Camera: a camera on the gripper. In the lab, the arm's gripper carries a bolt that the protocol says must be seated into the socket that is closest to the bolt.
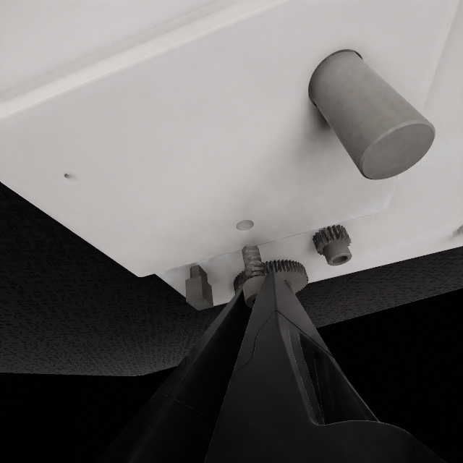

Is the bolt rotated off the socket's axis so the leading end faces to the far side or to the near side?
Far side
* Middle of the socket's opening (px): (245, 225)
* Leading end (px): (250, 250)
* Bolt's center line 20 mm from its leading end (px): (257, 284)
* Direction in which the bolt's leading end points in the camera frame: [-0.10, -0.67, 0.73]
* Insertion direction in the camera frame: [-0.14, -0.80, 0.58]
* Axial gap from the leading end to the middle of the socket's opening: 14.9 mm
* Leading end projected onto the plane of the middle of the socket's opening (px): (245, 225)
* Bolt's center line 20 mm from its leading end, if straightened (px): (258, 288)
